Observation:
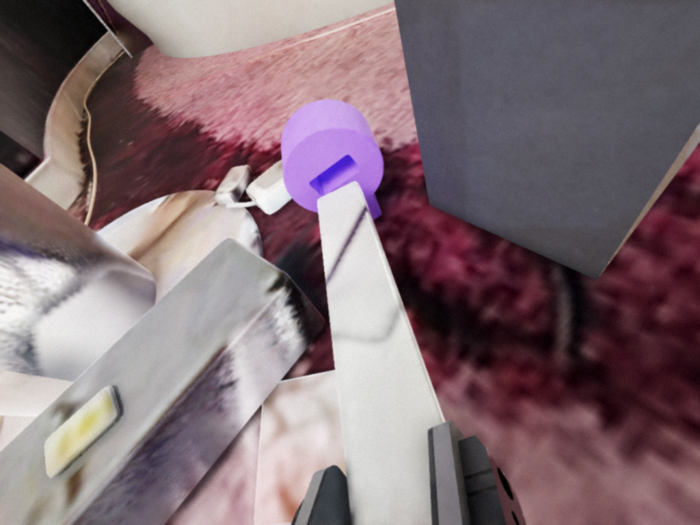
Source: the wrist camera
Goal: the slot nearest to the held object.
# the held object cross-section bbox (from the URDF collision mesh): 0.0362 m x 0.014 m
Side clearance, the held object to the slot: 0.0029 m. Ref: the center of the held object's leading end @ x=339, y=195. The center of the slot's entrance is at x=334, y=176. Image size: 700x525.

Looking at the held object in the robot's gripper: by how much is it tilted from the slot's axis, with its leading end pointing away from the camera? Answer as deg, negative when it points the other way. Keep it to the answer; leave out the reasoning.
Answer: +12
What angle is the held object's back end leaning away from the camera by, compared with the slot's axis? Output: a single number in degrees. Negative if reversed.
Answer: -12
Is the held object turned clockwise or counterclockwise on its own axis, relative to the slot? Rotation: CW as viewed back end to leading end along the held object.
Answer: clockwise
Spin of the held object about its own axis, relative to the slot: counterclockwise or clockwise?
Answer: clockwise
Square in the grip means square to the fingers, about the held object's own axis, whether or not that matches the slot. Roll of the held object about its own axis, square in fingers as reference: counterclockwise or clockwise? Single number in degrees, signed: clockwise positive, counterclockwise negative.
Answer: +12
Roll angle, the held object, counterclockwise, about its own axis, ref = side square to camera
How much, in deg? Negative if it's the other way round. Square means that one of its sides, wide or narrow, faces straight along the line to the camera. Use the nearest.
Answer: +14
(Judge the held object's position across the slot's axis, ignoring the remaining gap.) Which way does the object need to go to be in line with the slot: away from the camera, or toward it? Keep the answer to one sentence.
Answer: It needs to go toward the camera.
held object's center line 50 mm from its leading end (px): x=347, y=230
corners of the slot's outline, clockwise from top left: x=307, y=183, x=348, y=153, x=361, y=169, x=322, y=197
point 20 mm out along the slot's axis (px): x=338, y=191
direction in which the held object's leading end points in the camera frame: [-0.14, -0.64, 0.75]
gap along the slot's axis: 19.5 mm
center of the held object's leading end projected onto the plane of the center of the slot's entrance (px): x=336, y=180
